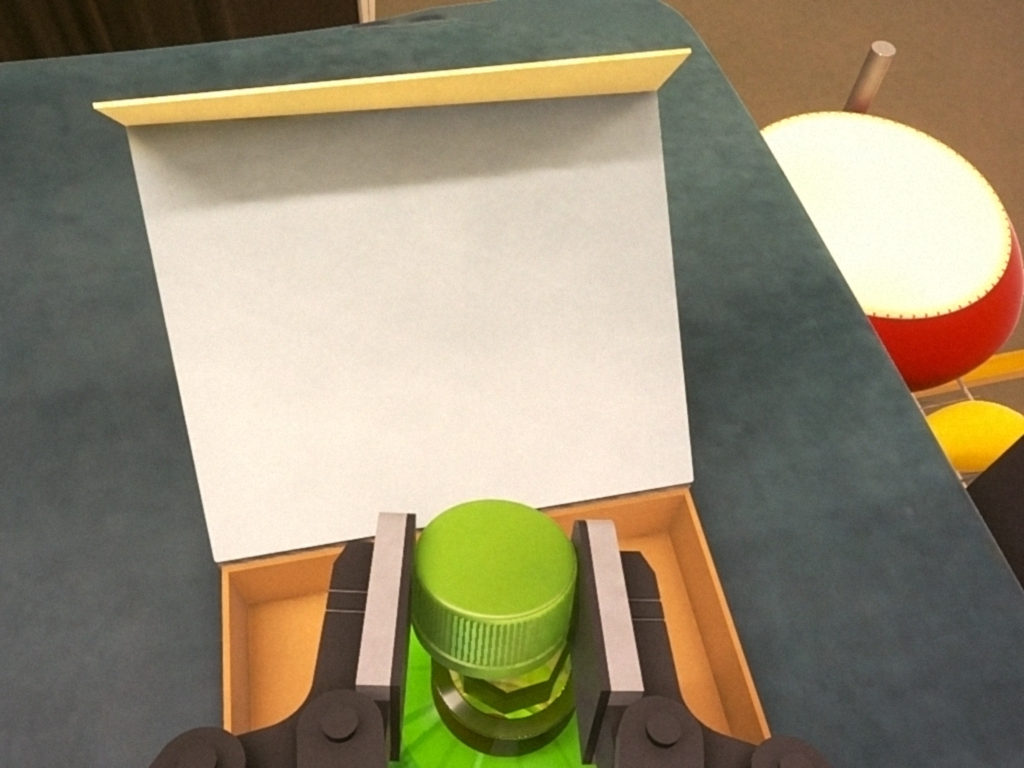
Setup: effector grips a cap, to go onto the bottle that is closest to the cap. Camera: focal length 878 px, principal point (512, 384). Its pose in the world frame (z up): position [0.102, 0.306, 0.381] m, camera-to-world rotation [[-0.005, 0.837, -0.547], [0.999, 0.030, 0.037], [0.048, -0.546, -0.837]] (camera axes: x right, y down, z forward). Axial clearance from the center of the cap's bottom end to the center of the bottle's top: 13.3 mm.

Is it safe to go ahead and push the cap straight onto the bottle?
Not yet. Tilt the cap's top 20.3° towards the camera, pivoting on its bottom. Move the cap 5 mm right. Then slide it straight on.
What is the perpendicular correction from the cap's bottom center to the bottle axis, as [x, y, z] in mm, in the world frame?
[0.8, 4.9, 0.0]
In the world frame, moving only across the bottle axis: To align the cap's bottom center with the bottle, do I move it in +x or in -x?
+x
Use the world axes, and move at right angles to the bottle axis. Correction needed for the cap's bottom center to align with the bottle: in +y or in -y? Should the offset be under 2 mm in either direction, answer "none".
+y
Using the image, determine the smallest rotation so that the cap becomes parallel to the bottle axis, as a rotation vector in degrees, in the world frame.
[2, 20, 0]
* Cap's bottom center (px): (490, 611)
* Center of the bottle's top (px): (512, 636)
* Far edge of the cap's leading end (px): (498, 551)
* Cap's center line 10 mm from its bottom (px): (493, 575)
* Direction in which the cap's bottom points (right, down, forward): [-0.08, 0.80, 0.60]
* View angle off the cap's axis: 38.9°
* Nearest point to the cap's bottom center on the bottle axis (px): (516, 615)
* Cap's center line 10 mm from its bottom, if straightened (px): (492, 592)
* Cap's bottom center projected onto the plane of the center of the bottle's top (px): (488, 632)
